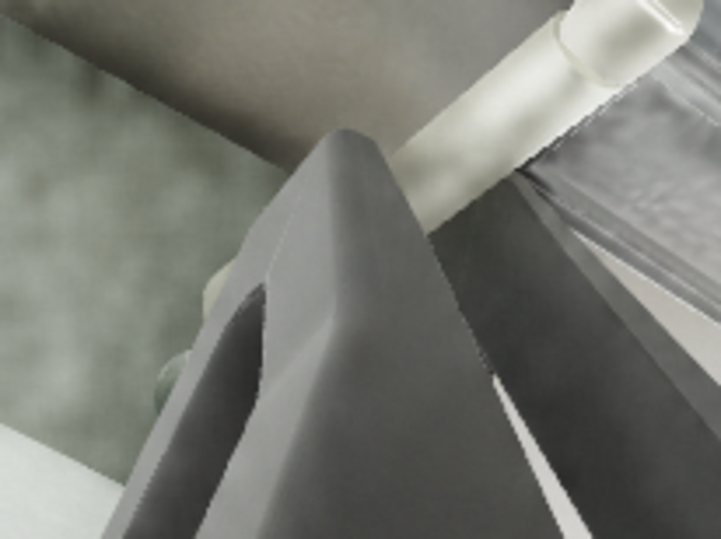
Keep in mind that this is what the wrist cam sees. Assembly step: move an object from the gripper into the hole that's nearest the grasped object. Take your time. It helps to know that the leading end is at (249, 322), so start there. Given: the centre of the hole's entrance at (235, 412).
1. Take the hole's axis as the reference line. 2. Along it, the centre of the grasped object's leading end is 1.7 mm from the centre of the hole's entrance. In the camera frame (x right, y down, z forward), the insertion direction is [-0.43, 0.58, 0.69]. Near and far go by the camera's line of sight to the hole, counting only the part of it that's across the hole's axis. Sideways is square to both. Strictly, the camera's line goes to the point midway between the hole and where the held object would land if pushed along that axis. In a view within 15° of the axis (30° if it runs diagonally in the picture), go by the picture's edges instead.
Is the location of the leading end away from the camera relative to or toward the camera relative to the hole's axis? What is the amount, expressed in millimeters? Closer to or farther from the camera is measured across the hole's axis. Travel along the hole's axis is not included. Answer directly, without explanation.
7.9 mm away
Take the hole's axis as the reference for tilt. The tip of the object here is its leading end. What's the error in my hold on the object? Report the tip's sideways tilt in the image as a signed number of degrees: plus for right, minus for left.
-9°
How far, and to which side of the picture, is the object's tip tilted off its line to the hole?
9° to the left
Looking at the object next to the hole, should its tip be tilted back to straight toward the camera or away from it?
Its tip should be tilted back toward the camera.
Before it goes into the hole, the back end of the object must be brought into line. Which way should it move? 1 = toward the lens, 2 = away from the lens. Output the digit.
2
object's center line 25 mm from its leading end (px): (392, 202)
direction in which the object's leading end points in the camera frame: [-0.54, 0.46, 0.70]
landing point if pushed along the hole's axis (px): (243, 332)
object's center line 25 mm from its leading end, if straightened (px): (357, 166)
